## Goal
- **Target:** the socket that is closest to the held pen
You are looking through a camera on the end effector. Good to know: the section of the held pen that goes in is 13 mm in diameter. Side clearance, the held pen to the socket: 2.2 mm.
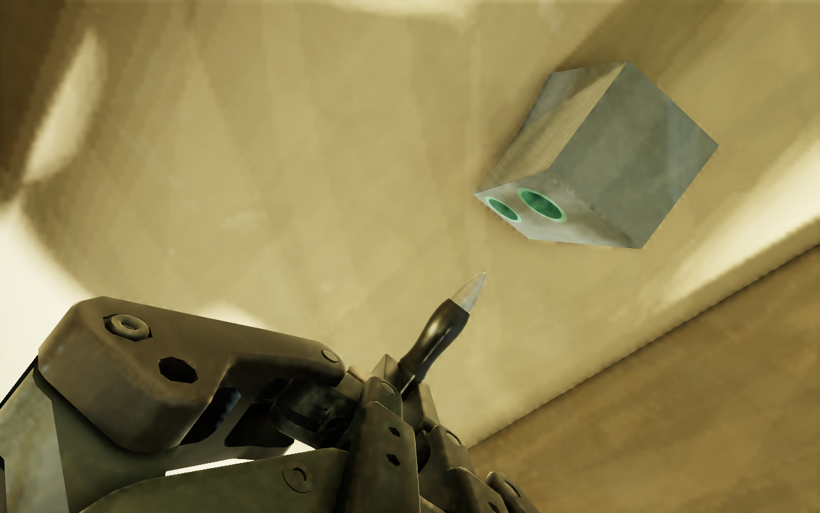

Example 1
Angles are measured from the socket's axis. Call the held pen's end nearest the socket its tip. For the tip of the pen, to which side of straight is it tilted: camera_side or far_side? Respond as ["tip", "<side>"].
["tip", "far_side"]
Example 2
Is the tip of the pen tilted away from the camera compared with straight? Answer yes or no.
yes
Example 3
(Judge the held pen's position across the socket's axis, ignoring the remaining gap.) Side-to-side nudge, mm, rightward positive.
2.0 mm
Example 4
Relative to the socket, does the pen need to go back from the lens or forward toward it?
Forward toward the lens, 6.2 mm.
